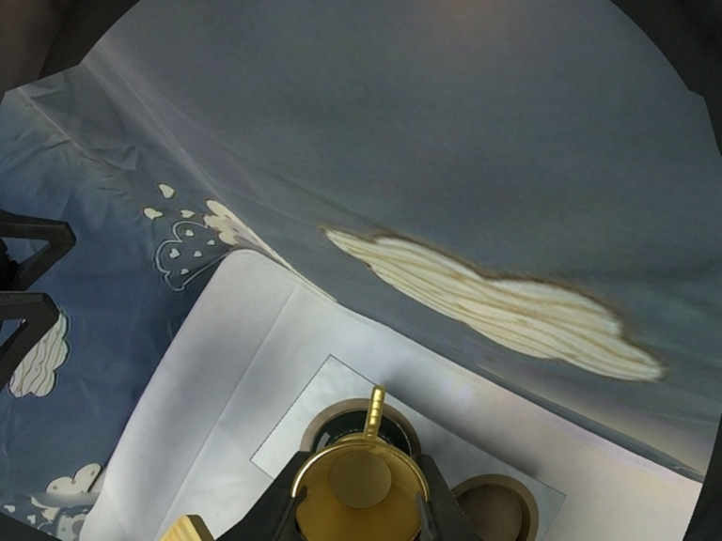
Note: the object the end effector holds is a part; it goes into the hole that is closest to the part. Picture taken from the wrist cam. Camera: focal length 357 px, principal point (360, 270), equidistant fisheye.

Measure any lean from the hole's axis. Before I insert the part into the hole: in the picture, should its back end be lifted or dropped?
Lifted
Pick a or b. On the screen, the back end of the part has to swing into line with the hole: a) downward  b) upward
b
